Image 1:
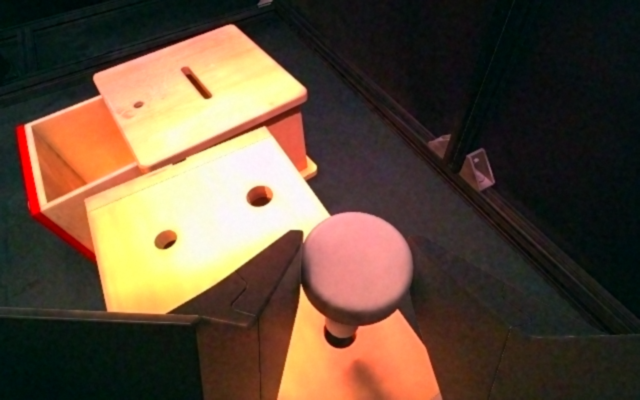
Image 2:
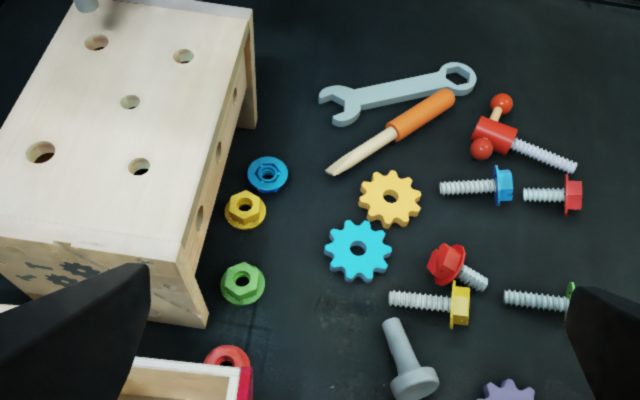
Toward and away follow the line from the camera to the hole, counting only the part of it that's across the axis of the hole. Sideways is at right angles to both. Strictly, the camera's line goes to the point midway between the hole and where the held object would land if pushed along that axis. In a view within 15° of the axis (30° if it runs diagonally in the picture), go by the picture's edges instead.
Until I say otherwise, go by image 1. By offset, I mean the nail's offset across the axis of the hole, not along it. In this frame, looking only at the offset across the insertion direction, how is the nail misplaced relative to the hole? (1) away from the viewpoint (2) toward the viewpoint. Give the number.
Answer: 2

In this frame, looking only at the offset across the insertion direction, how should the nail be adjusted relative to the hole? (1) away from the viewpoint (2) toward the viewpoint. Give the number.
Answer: 1

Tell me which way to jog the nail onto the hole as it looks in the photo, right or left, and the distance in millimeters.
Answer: Left, 0.8 millimeters

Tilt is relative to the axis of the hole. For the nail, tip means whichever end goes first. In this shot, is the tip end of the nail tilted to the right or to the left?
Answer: It's tilted to the left.

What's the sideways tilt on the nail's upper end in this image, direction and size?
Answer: Right, 4°
